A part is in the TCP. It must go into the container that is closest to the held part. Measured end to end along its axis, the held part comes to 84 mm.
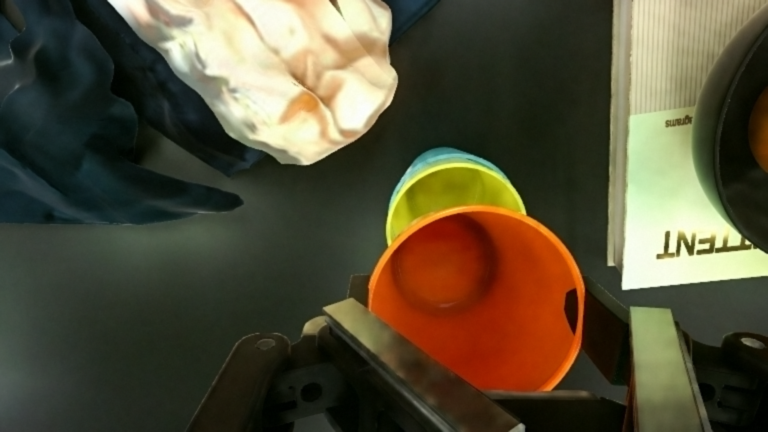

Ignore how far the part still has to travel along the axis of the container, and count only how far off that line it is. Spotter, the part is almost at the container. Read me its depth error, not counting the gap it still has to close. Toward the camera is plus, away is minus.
-11.1 mm

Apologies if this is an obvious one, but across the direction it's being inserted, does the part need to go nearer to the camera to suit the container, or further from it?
nearer

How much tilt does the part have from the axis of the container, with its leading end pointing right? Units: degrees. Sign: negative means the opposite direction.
-6

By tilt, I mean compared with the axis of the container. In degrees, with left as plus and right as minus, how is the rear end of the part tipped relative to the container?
-6°

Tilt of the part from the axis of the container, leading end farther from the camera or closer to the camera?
farther

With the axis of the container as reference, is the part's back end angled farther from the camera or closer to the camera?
closer

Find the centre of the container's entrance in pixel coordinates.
x=456, y=232

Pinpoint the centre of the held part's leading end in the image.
x=442, y=262

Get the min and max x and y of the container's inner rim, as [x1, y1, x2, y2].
[390, 167, 523, 290]

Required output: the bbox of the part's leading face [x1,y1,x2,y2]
[394, 214, 490, 308]

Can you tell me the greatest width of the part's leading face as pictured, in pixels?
96

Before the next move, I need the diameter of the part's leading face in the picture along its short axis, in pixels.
93

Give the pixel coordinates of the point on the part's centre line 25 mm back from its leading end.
x=450, y=273

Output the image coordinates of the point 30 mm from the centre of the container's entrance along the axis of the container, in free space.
x=462, y=254

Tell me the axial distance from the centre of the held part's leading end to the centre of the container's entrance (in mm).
10.6

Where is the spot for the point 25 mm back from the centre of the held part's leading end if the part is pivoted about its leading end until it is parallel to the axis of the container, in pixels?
x=447, y=284

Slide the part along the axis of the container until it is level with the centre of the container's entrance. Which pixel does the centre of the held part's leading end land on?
x=441, y=254
